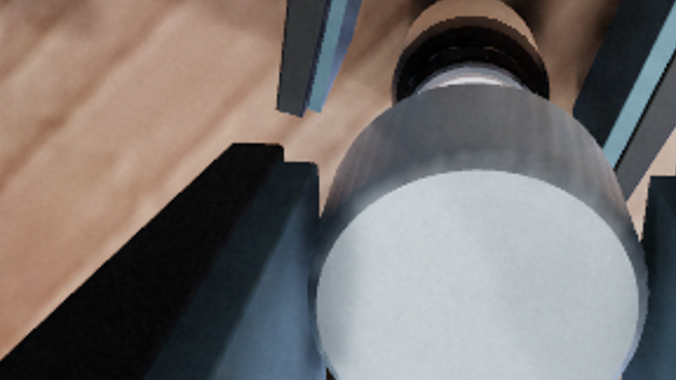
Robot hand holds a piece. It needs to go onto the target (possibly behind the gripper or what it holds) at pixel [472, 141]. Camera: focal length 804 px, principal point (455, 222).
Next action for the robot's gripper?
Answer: Tilt the piece's rear end 3.7° to the near side, pivoting on its leading end. Move the piece 2.1 mm to the far side. Then slide it straight on.
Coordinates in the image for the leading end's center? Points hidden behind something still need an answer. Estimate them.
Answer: (473, 222)
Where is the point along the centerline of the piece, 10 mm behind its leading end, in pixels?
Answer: (475, 277)
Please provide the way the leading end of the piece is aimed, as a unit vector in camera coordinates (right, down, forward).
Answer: [0.01, -0.46, 0.89]
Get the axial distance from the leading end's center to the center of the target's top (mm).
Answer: 31.4
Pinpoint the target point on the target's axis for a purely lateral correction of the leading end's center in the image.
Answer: (476, 242)
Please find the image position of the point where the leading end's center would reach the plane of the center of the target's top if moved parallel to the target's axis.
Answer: (470, 126)
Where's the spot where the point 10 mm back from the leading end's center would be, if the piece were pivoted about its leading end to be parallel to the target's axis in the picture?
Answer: (475, 270)
